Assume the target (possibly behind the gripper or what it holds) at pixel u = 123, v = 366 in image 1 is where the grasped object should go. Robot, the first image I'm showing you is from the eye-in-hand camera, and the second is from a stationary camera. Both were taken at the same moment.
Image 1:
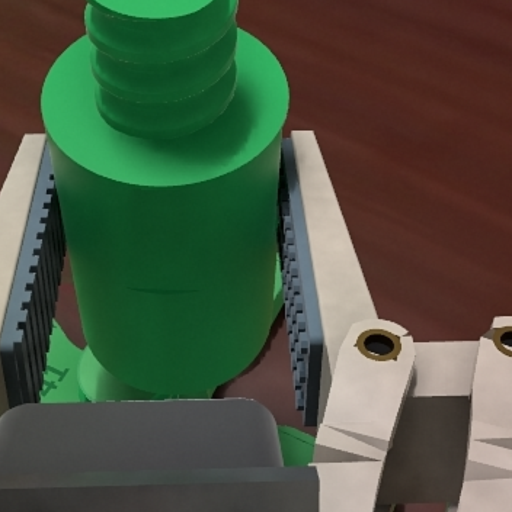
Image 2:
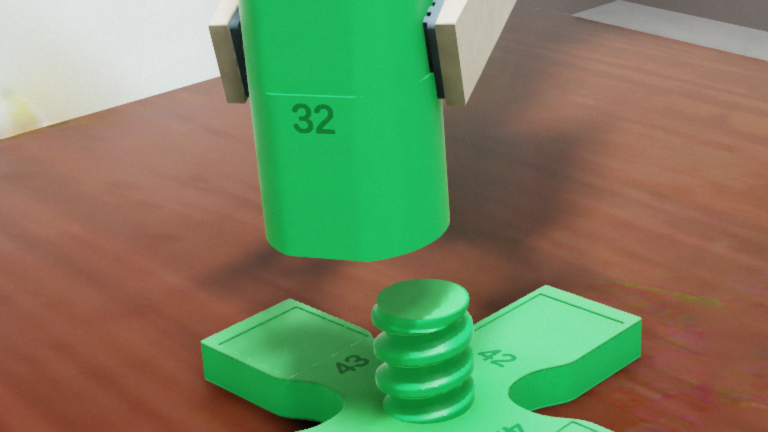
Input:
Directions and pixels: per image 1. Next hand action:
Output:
Shift the grasped object 14.0 mm to the left and 0.8 mm nearer to the camera. Then slide it straight on.
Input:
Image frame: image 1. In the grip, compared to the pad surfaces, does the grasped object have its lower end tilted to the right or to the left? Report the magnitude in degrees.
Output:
0°
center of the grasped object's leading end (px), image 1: (177, 308)
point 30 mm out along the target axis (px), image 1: (109, 293)
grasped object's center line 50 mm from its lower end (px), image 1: (169, 158)
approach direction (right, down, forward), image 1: [0.01, 0.68, 0.73]
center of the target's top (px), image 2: (422, 298)
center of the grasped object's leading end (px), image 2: (357, 224)
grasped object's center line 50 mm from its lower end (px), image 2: (338, 10)
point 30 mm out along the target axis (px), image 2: (417, 178)
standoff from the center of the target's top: 19.2 mm
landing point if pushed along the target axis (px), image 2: (362, 300)
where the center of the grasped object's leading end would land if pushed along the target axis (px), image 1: (182, 353)
